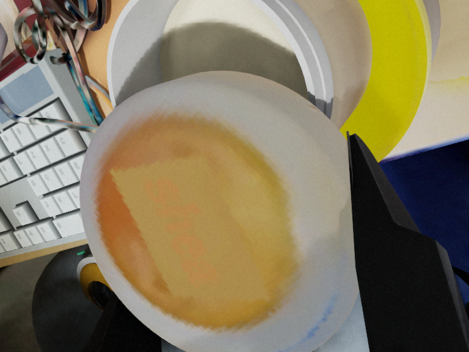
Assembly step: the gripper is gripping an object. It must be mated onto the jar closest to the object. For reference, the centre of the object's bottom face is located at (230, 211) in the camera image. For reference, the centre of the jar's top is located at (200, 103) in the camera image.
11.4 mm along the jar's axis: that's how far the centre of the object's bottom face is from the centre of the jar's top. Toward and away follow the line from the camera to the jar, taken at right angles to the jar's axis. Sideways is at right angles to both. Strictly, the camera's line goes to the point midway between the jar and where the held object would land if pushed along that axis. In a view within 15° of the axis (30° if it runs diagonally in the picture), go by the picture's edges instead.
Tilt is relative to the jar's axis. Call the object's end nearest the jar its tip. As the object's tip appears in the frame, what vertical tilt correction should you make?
Tip tilted up
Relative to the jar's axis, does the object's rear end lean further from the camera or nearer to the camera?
nearer
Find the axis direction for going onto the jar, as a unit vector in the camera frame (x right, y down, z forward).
[0.46, -0.44, 0.78]
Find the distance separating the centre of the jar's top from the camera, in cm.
11.9 cm
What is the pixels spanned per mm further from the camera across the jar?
3.1
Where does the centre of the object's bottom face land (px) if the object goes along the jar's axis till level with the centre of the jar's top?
(250, 189)
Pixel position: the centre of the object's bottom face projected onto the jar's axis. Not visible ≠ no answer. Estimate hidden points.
(176, 118)
